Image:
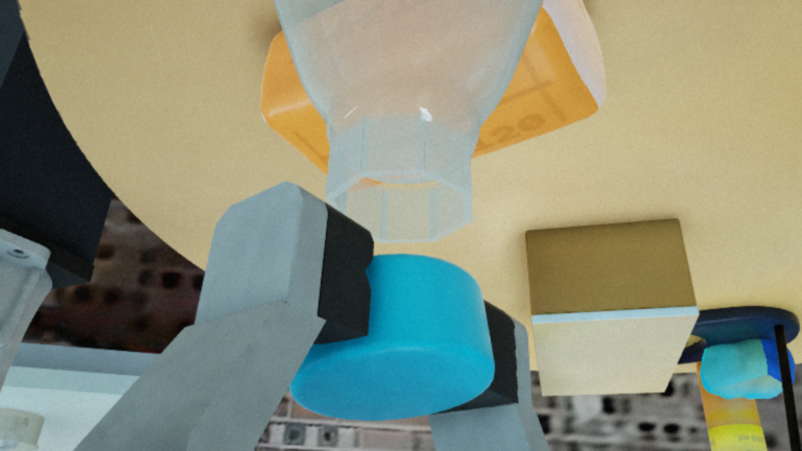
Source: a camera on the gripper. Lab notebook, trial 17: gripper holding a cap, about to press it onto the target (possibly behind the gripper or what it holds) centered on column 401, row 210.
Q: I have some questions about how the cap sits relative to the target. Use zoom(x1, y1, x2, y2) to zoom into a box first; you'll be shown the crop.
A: zoom(210, 51, 610, 451)
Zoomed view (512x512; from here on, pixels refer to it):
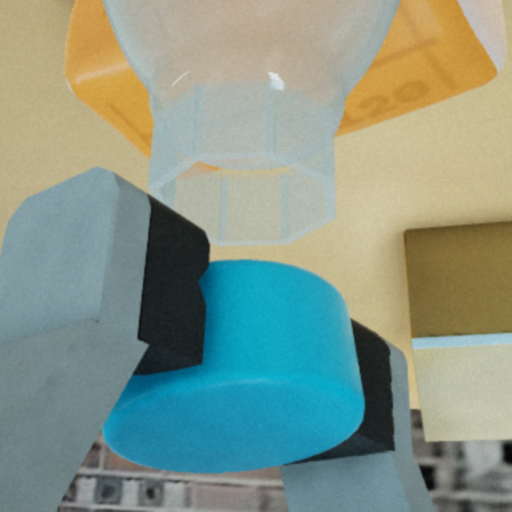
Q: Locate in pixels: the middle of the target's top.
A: (244, 203)
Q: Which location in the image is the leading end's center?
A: (225, 319)
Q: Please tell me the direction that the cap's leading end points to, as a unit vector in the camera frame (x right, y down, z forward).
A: [-0.09, -0.83, 0.56]
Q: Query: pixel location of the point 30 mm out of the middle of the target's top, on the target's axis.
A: (237, 429)
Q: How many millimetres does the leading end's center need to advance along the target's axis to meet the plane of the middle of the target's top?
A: 15 mm
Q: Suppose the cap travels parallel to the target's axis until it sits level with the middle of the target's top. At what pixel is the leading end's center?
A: (229, 216)
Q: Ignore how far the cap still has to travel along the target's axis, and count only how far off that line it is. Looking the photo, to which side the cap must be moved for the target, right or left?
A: Right
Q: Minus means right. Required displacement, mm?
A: -2 mm
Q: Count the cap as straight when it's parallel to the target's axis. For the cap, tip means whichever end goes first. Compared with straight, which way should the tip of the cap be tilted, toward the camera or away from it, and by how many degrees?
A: Toward the camera, 5.0°
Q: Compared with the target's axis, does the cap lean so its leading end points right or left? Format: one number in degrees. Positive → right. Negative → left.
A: -6.4
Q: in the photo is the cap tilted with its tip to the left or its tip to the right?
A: left
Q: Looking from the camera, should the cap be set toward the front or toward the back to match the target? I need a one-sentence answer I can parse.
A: It should be set toward the front.
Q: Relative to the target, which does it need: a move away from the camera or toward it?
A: toward
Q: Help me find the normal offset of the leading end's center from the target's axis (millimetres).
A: 4 mm
